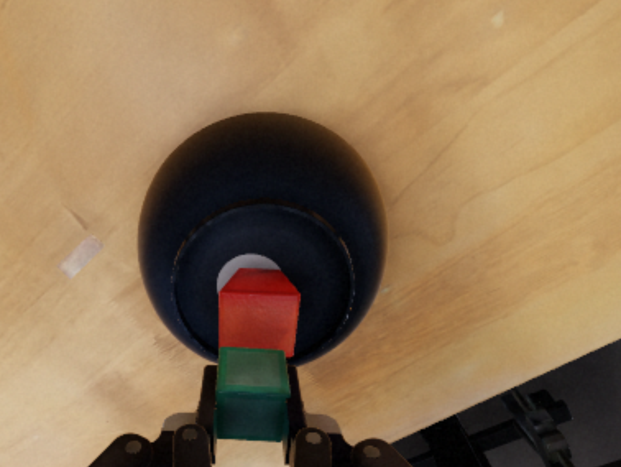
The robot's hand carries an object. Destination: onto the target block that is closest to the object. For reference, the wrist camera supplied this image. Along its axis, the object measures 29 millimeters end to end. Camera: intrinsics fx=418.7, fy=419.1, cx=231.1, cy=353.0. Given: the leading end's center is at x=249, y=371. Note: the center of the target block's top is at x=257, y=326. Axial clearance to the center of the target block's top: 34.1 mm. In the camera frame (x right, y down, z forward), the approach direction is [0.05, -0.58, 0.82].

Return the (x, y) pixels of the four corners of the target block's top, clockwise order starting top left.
x=218, y=291, x=301, y=294, x=293, y=358, x=219, y=355
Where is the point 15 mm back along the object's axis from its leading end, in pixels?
x=250, y=393
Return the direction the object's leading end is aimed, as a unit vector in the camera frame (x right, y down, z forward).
[0.02, -0.59, 0.81]
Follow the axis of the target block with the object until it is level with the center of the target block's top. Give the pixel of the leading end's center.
x=250, y=331
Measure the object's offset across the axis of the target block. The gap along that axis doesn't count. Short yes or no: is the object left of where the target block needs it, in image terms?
Yes
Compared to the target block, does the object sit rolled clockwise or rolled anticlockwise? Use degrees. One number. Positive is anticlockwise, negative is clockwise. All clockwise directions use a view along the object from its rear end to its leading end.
-2.3
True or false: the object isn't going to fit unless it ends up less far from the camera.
True
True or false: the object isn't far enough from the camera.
False
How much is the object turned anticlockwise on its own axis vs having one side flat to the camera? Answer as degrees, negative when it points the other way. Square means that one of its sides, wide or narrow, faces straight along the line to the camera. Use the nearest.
-5.4
